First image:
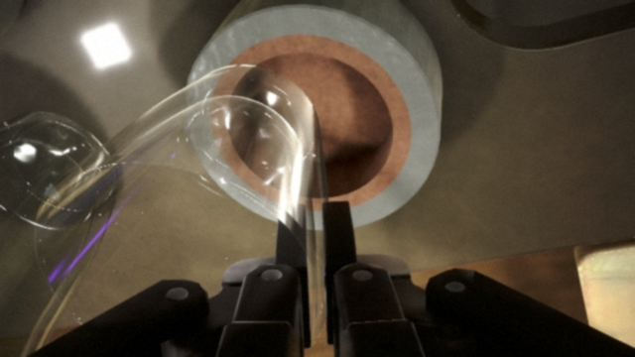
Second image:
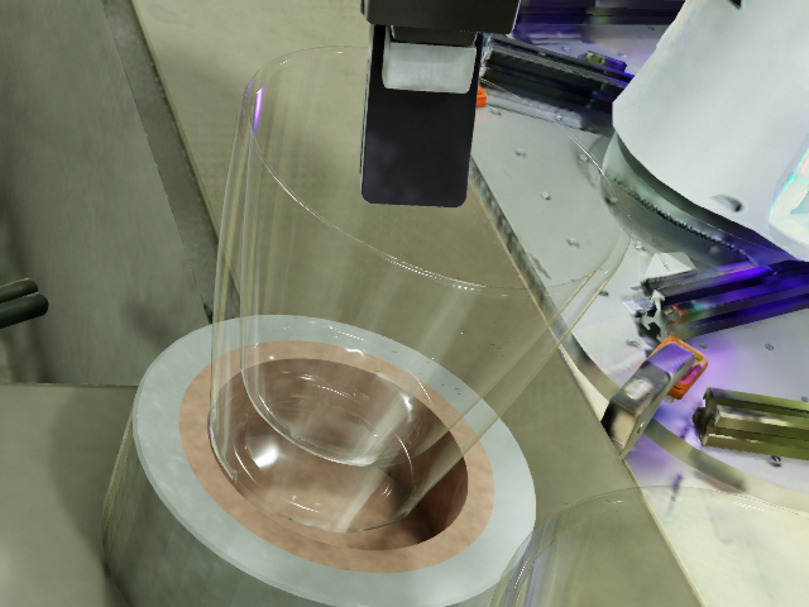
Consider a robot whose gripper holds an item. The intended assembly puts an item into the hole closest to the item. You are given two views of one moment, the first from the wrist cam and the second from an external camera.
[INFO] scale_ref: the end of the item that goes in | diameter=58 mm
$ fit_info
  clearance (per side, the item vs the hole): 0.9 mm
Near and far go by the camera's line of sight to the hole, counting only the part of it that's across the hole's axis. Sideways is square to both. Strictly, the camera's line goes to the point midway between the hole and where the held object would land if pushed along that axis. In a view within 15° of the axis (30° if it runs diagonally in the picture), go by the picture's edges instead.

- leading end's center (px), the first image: (252, 124)
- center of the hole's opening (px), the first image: (308, 130)
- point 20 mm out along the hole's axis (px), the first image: (297, 161)
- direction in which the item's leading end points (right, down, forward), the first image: [0.17, -0.60, 0.78]
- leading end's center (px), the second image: (315, 454)
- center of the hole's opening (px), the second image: (340, 449)
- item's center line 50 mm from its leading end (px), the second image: (396, 269)
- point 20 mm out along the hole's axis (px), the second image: (366, 382)
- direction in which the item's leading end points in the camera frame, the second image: [-0.34, 0.75, 0.56]
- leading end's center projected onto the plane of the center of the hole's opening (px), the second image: (300, 492)
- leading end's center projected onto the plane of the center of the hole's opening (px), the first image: (260, 108)
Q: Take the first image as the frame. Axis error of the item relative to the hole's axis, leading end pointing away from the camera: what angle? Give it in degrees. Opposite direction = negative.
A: -2
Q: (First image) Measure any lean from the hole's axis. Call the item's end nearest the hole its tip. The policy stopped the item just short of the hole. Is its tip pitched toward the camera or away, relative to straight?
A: Its tip is pitched toward the camera.
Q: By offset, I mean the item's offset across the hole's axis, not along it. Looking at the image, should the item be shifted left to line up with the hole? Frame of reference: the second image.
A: No
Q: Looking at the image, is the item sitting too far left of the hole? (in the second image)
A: Yes
